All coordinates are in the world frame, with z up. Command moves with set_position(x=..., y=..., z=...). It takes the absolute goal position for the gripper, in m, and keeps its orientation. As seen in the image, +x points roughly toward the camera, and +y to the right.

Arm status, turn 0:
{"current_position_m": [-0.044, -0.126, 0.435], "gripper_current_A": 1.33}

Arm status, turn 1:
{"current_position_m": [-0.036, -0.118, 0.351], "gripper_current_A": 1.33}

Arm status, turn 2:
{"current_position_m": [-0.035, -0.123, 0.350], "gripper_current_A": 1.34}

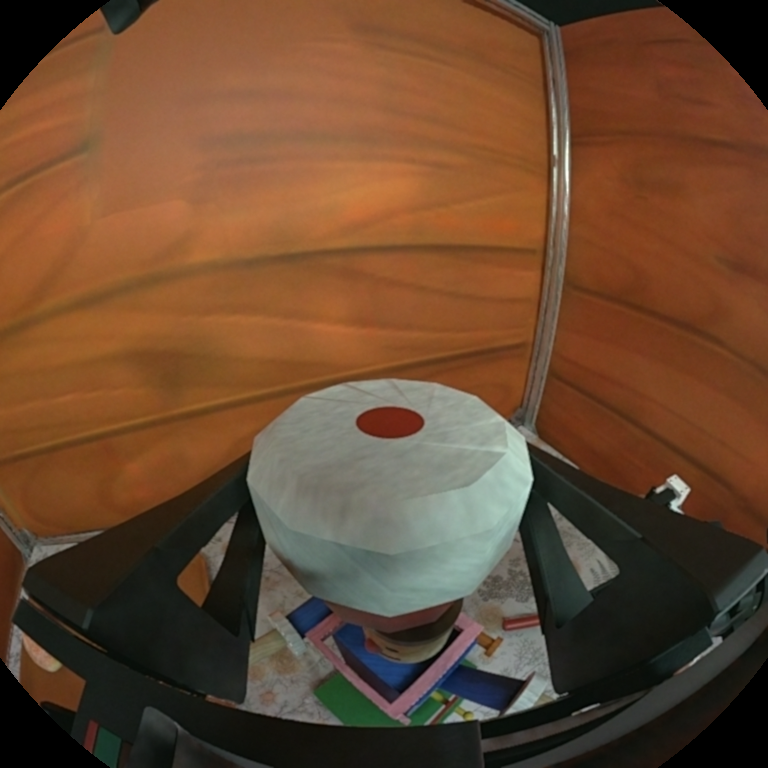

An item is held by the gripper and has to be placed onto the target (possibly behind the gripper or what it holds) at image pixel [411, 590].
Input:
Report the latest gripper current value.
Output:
1.34 A
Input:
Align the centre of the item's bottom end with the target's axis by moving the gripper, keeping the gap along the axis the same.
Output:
set_position(x=-0.035, y=-0.113, z=0.350)
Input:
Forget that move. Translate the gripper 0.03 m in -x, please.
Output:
set_position(x=-0.065, y=-0.123, z=0.350)
